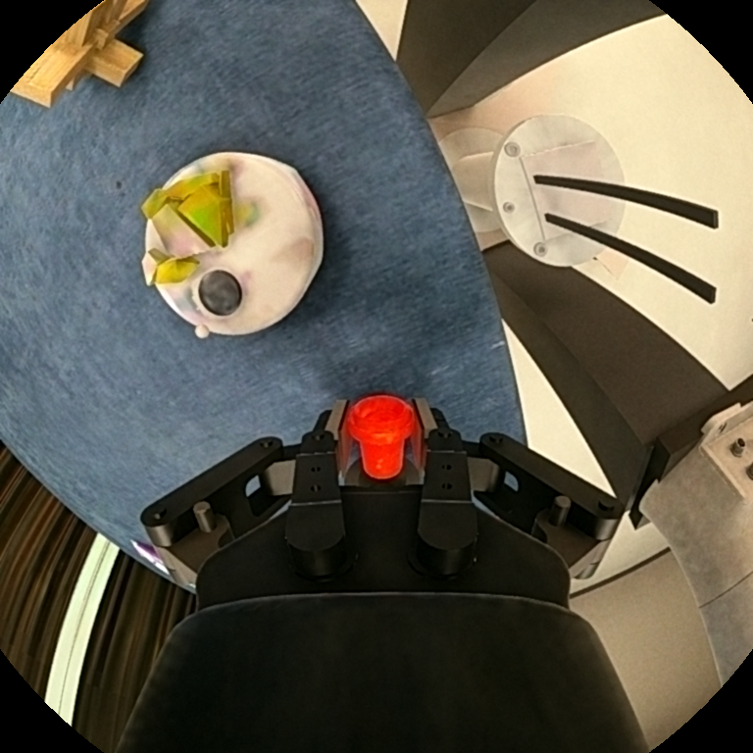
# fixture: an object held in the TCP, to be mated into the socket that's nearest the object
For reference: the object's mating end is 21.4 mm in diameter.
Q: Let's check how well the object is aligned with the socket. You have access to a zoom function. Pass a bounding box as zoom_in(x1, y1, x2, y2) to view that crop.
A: zoom_in(300, 400, 430, 530)
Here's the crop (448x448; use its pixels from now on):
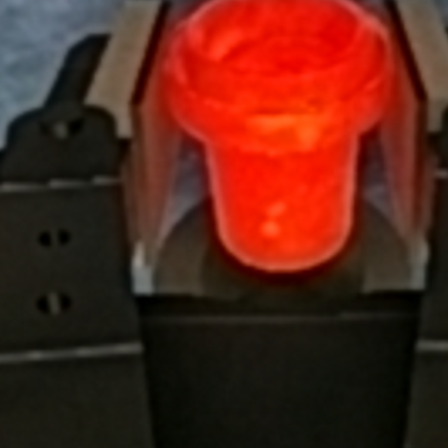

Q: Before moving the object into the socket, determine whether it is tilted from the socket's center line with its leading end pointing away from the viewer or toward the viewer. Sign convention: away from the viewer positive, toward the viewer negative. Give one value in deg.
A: -11

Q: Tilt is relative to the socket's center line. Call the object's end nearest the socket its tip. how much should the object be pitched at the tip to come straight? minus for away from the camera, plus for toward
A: -11°

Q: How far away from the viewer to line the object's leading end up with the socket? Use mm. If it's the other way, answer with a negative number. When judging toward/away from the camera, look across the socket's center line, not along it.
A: -0.4
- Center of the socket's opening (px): (282,272)
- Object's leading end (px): (284,233)
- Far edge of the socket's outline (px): (280,209)
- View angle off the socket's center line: 36°
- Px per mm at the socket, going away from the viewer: 5.1
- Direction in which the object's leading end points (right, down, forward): [0.04, 0.91, 0.41]
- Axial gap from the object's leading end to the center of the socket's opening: 9.4 mm
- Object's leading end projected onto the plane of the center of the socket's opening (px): (286,270)
